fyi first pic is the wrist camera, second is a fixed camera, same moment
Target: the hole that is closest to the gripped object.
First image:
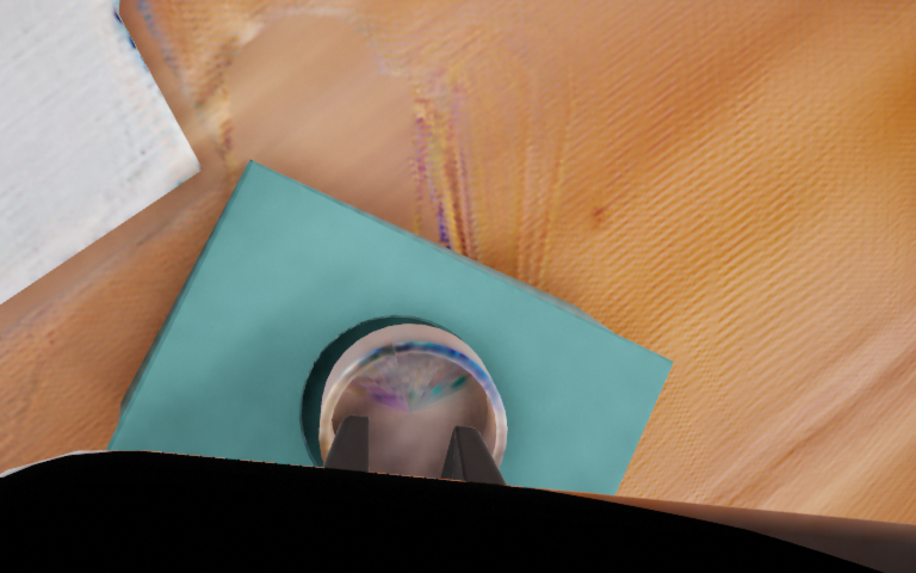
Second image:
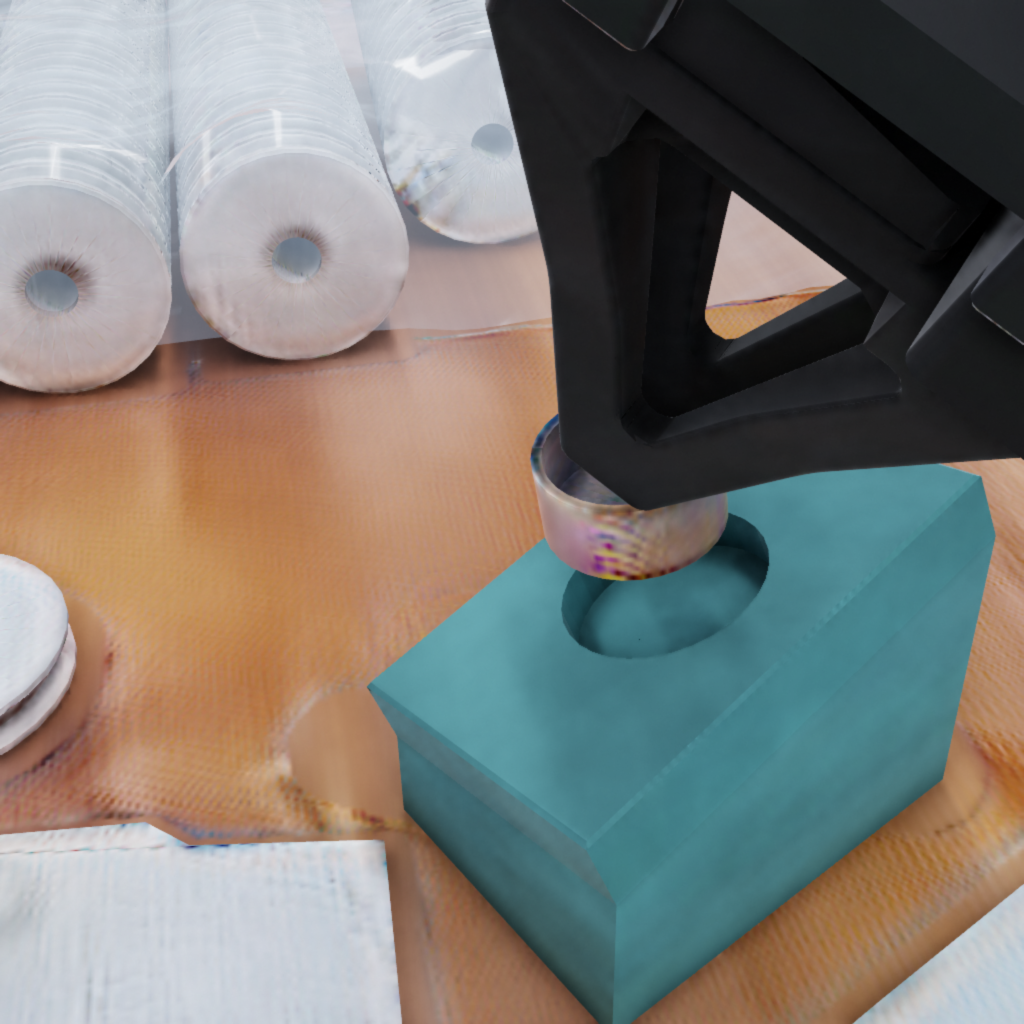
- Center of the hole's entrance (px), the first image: (397, 412)
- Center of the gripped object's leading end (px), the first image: (409, 409)
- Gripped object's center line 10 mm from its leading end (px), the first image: (412, 428)
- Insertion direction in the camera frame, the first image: [-0.09, 0.07, 0.99]
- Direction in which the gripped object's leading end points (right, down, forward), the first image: [-0.10, -0.17, 0.98]
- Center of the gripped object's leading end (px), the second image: (634, 514)
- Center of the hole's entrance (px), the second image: (662, 580)
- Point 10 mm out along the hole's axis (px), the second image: (641, 529)
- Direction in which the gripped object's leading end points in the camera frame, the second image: [0.16, 0.74, 0.66]
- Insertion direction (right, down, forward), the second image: [0.37, 0.76, 0.54]
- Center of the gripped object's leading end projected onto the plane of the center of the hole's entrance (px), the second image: (660, 574)
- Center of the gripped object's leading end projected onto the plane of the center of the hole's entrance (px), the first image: (405, 406)
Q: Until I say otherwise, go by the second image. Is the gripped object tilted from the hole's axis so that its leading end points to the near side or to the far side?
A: Far side
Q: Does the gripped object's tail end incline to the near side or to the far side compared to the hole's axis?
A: Near side
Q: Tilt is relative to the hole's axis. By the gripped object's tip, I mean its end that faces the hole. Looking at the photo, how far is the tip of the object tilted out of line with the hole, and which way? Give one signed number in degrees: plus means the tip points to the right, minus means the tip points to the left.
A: -11°
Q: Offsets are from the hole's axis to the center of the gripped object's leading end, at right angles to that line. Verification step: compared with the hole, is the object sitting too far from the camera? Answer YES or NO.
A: YES
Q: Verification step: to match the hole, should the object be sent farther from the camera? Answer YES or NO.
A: NO
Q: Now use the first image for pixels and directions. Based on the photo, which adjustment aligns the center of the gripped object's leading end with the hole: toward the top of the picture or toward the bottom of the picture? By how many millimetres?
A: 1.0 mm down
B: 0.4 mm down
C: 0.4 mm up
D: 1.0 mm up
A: A
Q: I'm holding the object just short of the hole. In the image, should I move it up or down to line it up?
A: down
